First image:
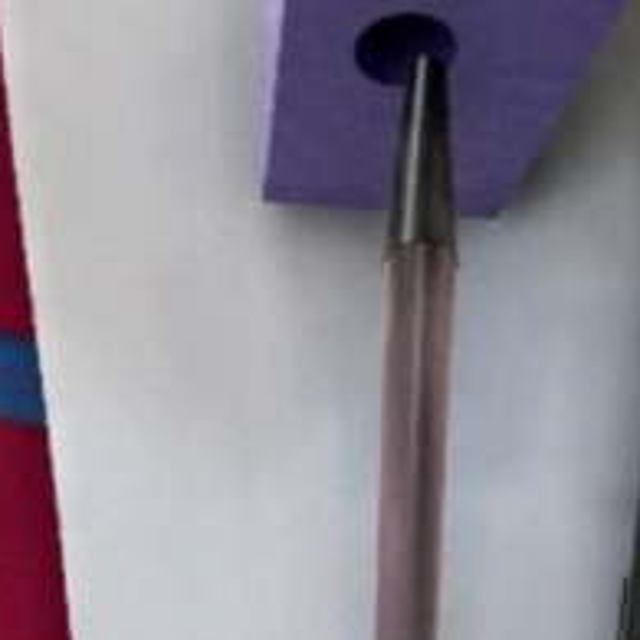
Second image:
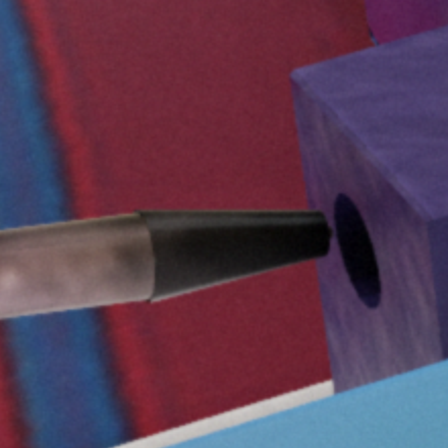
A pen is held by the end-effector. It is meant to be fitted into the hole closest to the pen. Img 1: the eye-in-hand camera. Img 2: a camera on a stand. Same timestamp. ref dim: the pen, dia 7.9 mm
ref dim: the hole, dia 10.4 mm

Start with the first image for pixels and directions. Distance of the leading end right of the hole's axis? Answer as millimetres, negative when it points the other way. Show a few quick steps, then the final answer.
Leading end at (427, 61), hole at (405, 52)
Gap along the axis ≈ 2.4 mm
Pushed straight in, it lands at (428, 28)
Its miss has a component of 22.5 px right
Scale that way ≈ 10.15 px/mm
Offset = 22.5 / 10.15 = 2.2 mm
Answer: +2.2
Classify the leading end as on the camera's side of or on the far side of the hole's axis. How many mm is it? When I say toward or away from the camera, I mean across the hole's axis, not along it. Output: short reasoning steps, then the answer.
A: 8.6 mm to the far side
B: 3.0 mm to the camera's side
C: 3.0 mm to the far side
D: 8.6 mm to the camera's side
The first image: leading end at (427, 61), hole at (405, 52)
The second image: leading end at (333, 231), hole at (357, 251)
Let g be the gap along the axis, d the offset away from the first image's camera, and s the offset to the right in the first image
s ≈ 2.2 mm
In the first image it looks 0.7 mm out along the axis: 0.89 g + 0.46 d = 0.7
In the second image it looks -2.2 mm across the axis (down is positive): 0.95 d + 0.31 s = -2.2
Solving: g = 2.4 mm, d = -3.0 mm
Answer: B
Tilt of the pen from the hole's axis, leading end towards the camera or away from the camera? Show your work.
If it were straight, the pen would be seen about 63° from end-on
It's seen about 54° from end-on
Its tail end leans 63 - 54 = 9° towards the camera, so its leading end points away from the camera
Answer: Away
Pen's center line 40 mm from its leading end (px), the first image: (410, 516)
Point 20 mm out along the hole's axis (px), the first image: (398, 302)
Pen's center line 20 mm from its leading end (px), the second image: (108, 260)
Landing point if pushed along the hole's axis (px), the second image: (359, 223)
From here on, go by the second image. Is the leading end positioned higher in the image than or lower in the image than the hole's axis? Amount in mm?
Higher, 2.2 mm
